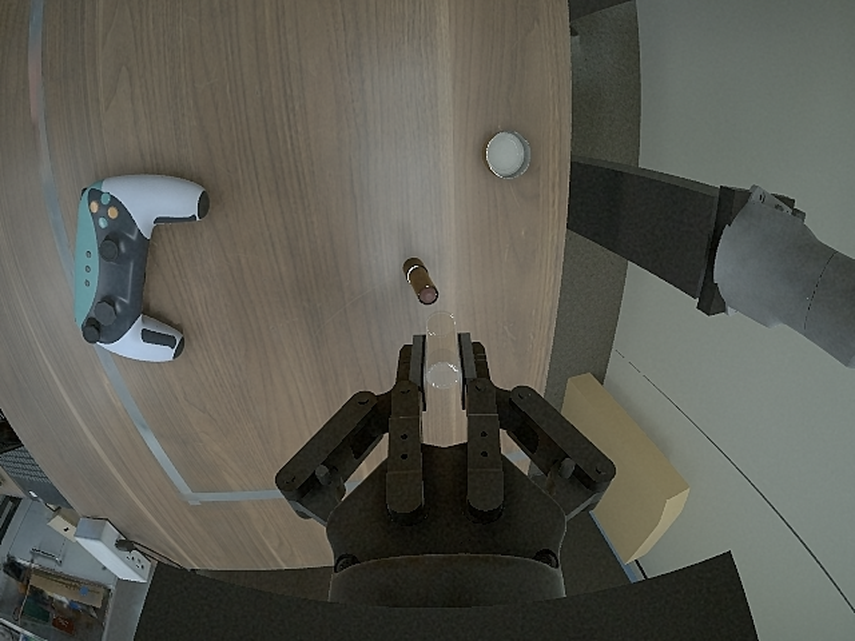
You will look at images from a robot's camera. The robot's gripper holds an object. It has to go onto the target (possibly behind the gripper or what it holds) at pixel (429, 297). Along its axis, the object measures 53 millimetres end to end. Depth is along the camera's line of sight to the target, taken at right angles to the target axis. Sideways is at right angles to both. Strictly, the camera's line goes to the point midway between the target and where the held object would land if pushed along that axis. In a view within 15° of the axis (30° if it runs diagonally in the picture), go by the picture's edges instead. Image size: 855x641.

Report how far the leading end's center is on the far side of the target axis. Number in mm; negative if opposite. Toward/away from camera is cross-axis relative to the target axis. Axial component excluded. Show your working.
Leading end at (441, 322), target at (429, 297)
Gap along the axis ≈ 32.0 mm
Pushed straight on, it lands at (429, 301)
Its miss has a component of 3.6 px further from the camera
Scale that way ≈ 1.29 px/mm
Offset = 3.6 / 1.29 = 2.8 mm
Answer: 2.8
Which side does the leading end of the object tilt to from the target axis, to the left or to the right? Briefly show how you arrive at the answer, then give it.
Leading end at (441, 322)
50 mm back along its center line: (443, 373)
If it were straight, that would be at (465, 368)
The difference has a component of 21.8 px to the left
At about 1.99 px/mm, that's 21.8 / 1.99 = 11.0 mm
Its rear end leans asin(11.0 / 50) = 13° that way, so its leading end points to the right
Answer: Right
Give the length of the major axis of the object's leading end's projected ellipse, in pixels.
29 px
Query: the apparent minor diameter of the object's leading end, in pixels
25 px
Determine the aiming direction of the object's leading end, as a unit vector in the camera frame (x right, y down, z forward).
[0.01, -0.50, 0.86]
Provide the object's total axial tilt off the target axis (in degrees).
13°
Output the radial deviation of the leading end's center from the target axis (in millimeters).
3.0 mm
